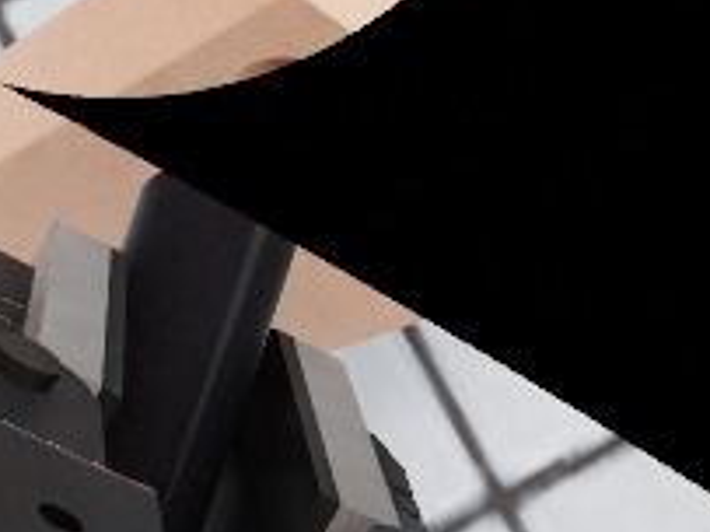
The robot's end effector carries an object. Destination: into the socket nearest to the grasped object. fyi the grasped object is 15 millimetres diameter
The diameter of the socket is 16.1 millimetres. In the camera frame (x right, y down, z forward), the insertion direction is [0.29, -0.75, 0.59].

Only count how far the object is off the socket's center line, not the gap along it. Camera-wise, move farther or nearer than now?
Nearer

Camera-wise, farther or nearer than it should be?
Farther

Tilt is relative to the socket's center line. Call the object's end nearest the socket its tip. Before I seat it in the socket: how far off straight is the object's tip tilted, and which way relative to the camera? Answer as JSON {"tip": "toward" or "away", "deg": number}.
{"tip": "away", "deg": 6}

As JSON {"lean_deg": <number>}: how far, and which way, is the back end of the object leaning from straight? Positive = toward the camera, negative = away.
{"lean_deg": 6}

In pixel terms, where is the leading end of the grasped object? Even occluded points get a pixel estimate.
[218, 218]

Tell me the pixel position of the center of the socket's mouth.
[314, 112]

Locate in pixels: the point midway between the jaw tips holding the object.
[143, 414]

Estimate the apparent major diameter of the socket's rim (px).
174 px

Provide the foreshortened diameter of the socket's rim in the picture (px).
95 px

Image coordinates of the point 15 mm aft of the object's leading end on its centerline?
[171, 356]

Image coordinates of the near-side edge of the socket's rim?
[330, 65]

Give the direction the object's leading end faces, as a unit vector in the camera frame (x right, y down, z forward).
[0.27, -0.69, 0.67]

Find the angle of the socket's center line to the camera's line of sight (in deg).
57°

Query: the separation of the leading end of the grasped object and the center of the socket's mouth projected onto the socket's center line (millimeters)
12 mm

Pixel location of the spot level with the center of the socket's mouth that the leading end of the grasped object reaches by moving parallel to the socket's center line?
[254, 111]
